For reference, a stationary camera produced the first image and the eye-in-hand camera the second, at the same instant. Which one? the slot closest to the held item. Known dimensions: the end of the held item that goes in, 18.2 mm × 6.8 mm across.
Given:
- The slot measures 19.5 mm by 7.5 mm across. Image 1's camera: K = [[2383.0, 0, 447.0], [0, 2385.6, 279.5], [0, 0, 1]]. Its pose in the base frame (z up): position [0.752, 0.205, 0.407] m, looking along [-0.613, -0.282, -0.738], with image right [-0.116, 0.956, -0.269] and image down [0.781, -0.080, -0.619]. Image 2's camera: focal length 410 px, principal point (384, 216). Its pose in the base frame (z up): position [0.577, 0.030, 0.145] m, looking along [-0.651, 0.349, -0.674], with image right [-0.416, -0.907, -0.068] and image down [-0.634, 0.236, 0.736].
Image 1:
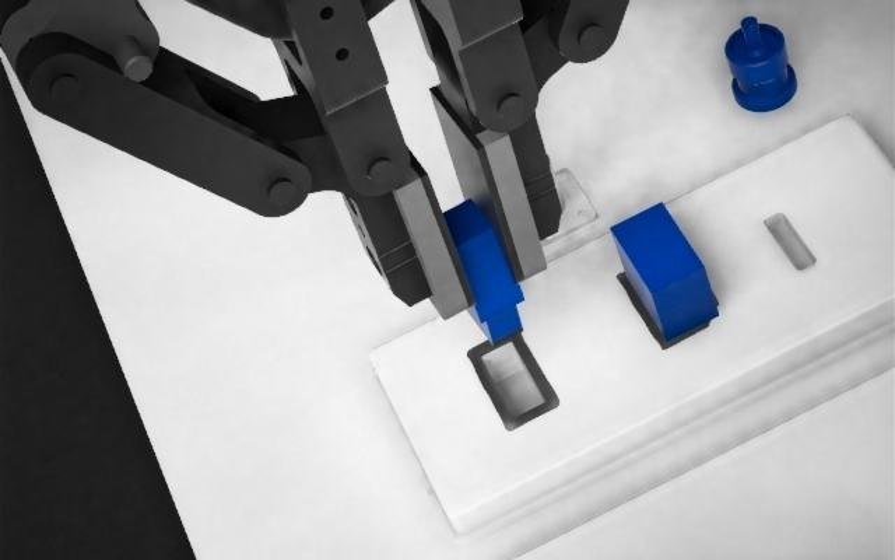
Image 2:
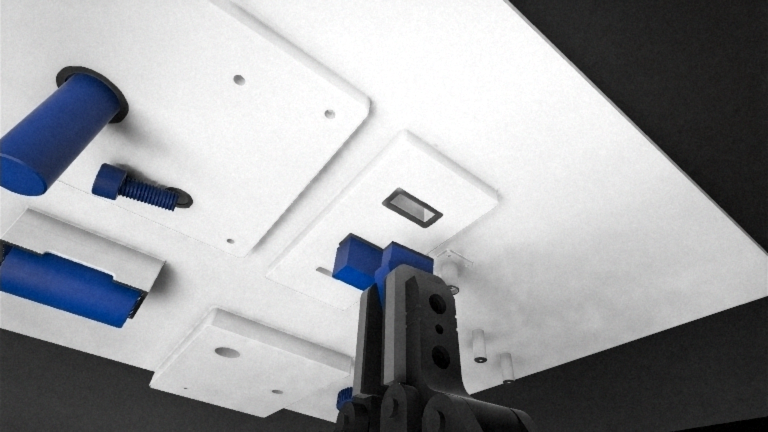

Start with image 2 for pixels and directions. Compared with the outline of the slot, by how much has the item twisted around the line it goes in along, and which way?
Anticlockwise, 6°.

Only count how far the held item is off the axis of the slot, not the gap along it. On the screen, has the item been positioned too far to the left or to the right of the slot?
It has been positioned too far to the left.

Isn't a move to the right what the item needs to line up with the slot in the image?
Yes

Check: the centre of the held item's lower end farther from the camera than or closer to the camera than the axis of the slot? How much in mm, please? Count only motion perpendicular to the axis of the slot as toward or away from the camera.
0 mm

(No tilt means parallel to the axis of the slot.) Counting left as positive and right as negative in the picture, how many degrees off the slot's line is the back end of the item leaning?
3°

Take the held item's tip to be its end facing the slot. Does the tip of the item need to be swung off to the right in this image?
No.

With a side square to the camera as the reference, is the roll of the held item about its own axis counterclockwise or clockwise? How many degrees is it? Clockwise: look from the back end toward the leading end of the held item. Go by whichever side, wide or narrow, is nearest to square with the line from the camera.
clockwise, 30°
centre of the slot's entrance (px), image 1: (512, 377)
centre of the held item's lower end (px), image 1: (487, 310)
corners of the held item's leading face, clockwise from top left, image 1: (452, 291), (481, 275), (523, 331), (494, 347)
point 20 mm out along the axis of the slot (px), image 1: (487, 318)
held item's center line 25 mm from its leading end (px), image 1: (462, 227)
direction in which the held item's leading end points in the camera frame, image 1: [0.20, 0.65, 0.73]
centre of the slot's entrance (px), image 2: (412, 209)
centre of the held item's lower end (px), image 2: (408, 253)
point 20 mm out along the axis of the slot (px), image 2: (411, 247)
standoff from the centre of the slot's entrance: 23 mm
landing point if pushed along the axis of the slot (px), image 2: (410, 209)
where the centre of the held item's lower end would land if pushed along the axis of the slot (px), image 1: (516, 379)
